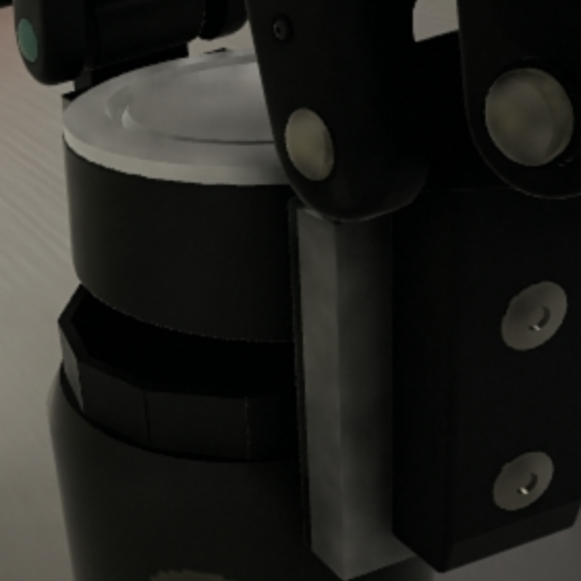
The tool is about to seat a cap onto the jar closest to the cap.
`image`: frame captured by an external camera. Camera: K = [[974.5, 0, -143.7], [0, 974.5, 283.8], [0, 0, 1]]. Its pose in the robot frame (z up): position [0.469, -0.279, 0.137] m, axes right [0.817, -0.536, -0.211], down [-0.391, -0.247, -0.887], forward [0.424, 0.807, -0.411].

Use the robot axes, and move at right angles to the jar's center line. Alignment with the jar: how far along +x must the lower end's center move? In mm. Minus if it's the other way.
-5
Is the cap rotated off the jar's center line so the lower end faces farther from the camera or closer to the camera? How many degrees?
1 degree closer
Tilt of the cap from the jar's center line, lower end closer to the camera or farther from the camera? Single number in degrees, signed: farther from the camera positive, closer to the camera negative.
-1
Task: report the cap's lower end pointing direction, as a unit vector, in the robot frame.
[-0.05, 0.02, -1.00]
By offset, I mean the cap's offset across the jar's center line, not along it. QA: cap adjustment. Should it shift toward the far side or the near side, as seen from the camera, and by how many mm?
Near side, 3 mm
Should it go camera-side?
Yes.
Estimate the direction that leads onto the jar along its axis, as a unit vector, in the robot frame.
[0.00, 0.00, -1.00]
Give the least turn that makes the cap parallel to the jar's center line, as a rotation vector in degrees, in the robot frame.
[-1, -3, 0]
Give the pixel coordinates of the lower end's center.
(271,248)
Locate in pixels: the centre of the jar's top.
(225,307)
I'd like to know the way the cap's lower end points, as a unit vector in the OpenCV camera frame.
[0.16, 0.90, 0.41]
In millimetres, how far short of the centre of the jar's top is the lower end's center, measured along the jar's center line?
5 mm
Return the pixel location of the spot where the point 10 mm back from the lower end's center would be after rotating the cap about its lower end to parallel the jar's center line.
(267,160)
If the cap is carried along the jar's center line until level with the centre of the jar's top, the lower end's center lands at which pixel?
(273,292)
